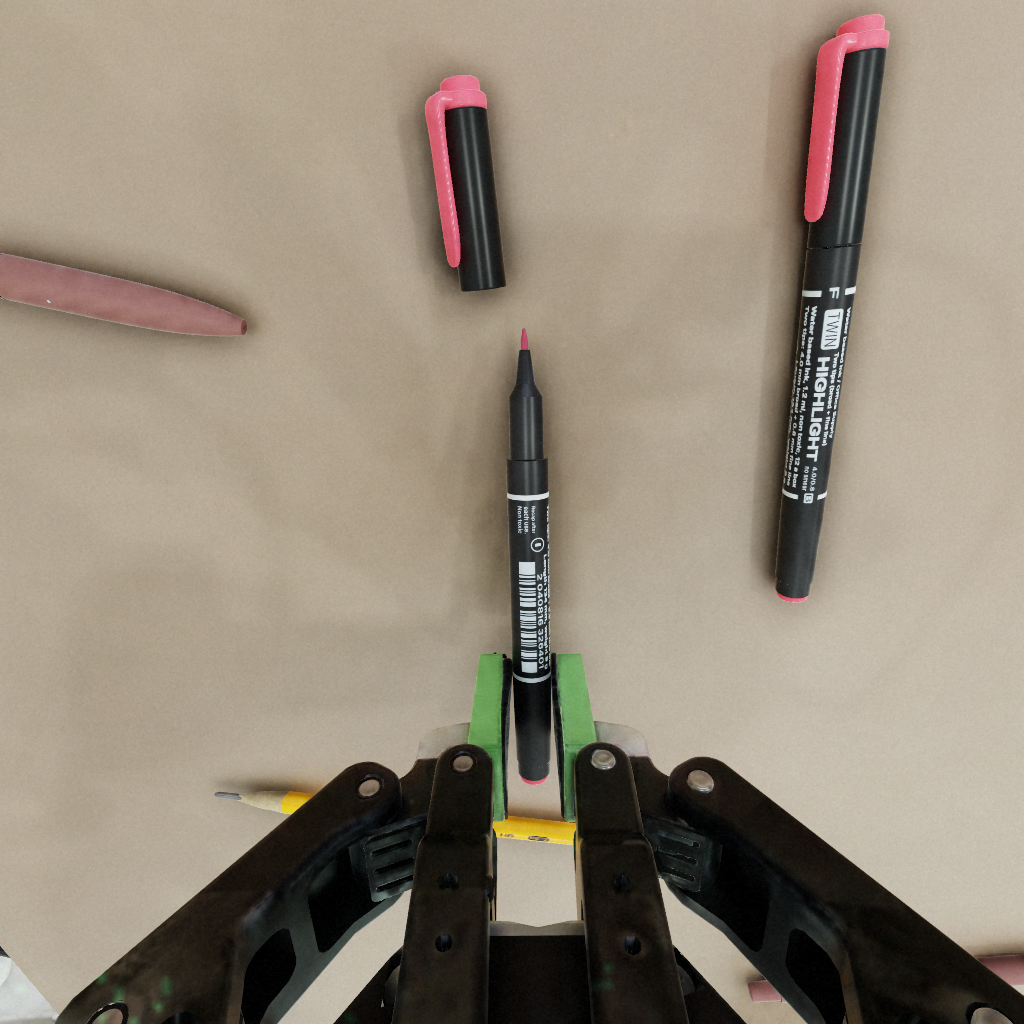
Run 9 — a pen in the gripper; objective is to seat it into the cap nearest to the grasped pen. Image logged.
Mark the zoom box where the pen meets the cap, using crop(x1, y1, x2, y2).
crop(400, 240, 640, 480)
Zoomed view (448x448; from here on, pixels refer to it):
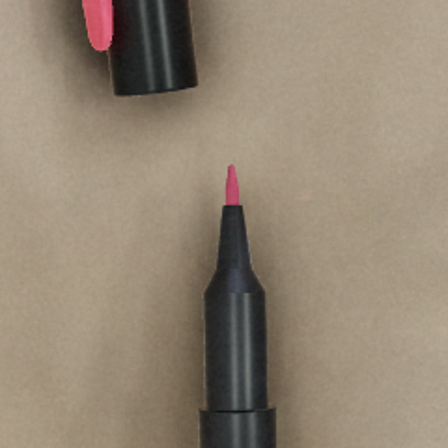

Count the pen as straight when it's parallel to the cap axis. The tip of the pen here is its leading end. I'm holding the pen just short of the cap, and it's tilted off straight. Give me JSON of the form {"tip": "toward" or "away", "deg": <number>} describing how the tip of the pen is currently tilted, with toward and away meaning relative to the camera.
{"tip": "away", "deg": 12}

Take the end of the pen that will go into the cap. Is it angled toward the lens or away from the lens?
Away from the lens

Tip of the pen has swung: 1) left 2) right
2

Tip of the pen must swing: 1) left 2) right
1

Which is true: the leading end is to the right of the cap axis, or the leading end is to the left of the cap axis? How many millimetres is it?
right, 8.6 mm

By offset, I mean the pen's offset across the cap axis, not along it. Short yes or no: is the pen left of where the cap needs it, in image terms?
No

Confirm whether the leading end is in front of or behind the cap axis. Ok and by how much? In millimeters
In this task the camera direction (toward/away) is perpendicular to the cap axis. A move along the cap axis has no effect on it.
Hard to tell from this view: somewhere between 7.0 mm in front and 9.0 mm behind. I'd look again from closer, or from another side.
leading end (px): [231, 164]
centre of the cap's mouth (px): [156, 91]
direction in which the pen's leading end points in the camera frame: [-0.03, -0.97, -0.23]
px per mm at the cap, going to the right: 8.0
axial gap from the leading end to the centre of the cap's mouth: 9.9 mm
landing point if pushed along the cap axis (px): [224, 82]
